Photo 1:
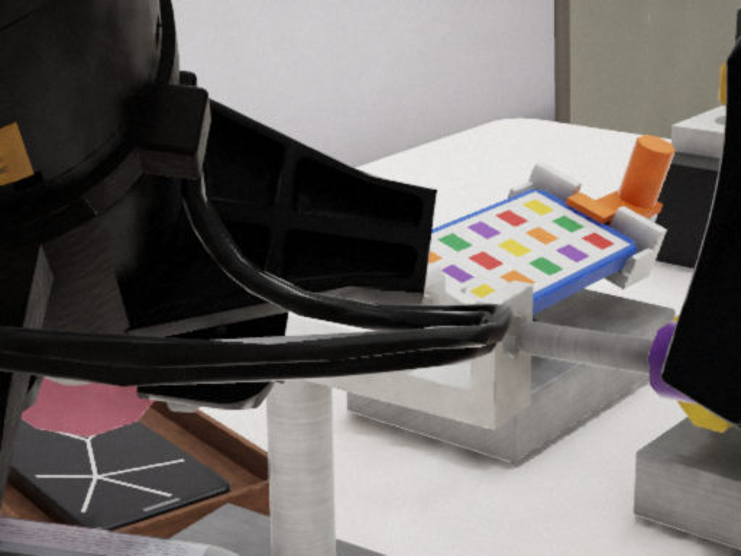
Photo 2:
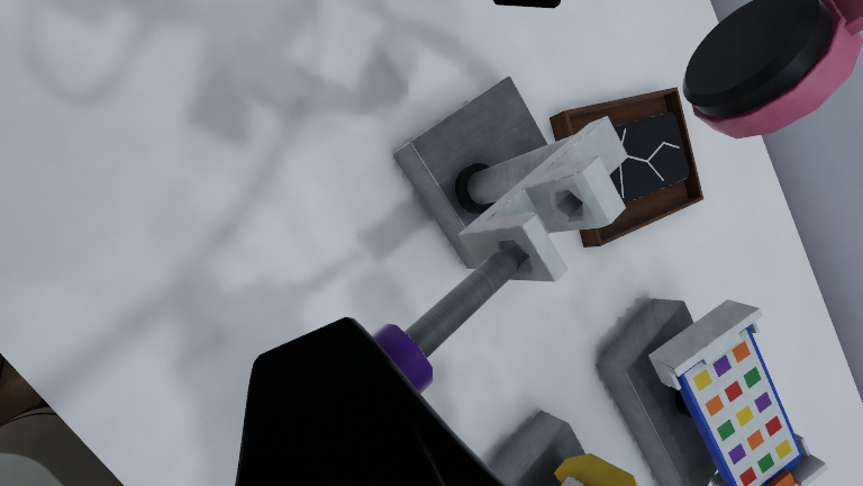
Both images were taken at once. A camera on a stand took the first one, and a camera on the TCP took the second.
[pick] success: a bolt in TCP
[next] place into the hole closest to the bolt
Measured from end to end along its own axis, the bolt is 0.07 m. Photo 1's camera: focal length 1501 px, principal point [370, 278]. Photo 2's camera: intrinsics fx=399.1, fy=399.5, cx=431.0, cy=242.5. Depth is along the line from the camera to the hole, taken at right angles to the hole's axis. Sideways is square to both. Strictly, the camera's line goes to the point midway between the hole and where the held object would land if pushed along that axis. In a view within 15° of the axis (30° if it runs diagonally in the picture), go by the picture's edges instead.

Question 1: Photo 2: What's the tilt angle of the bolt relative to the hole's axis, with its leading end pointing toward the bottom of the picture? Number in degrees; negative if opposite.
1
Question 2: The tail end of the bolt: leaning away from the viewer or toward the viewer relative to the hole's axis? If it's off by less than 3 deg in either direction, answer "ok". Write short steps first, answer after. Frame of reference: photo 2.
If it were straight, the bolt would be seen about 60° from end-on
It's seen about 55° from end-on
Its tail end leans 60 - 55 = 5° toward the viewer, so its leading end points away from the viewer
=> Toward
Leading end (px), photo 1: [521, 336]
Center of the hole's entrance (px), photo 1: [514, 333]
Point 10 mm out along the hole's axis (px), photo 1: [551, 342]
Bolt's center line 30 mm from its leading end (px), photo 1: [633, 354]
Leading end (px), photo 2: [509, 259]
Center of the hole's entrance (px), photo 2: [514, 255]
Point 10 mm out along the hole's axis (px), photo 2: [490, 278]
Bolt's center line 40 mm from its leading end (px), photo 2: [402, 356]
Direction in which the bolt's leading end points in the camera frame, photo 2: [0.70, -0.53, 0.48]
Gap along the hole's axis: 1.9 mm
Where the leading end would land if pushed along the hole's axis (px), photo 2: [513, 254]
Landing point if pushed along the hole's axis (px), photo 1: [514, 334]
